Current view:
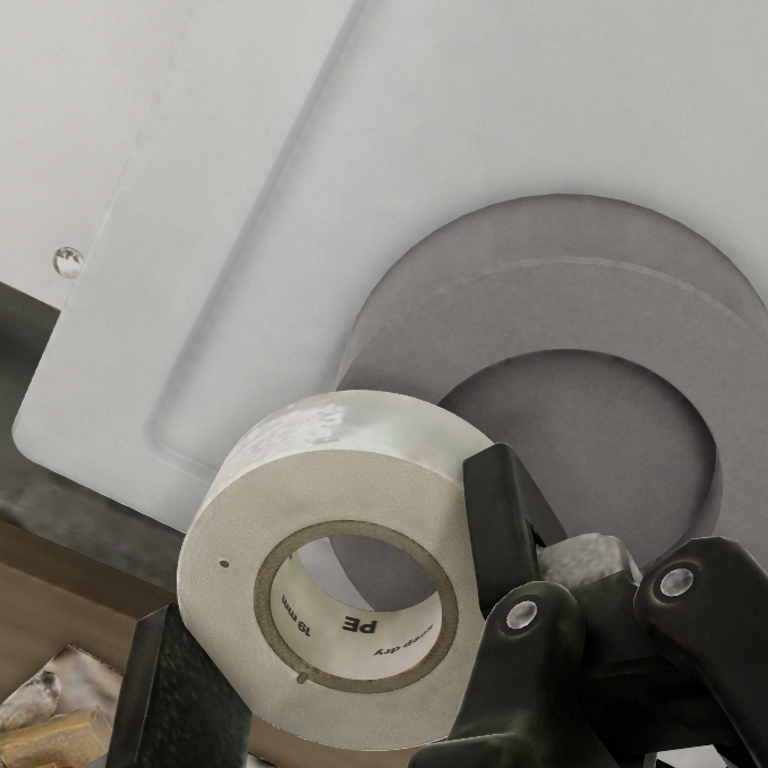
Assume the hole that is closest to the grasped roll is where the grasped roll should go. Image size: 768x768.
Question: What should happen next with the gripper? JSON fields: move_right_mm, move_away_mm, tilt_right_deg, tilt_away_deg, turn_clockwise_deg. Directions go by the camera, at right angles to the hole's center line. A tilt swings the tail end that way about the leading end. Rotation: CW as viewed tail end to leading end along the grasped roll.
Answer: {"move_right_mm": 31.7, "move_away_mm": 5.7, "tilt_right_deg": 3, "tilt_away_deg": 3, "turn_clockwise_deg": 0}
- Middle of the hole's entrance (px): (563, 495)
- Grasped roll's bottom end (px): (374, 544)
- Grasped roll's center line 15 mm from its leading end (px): (360, 593)
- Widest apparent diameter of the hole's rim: 317 px
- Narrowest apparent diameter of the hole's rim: 273 px
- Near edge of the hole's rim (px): (581, 349)
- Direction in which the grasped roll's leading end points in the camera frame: [0.06, -0.54, 0.84]
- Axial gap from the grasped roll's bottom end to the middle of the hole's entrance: 30.0 mm
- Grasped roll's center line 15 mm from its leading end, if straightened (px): (365, 597)
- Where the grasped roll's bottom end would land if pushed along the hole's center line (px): (391, 454)
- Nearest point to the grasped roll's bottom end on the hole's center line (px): (565, 588)
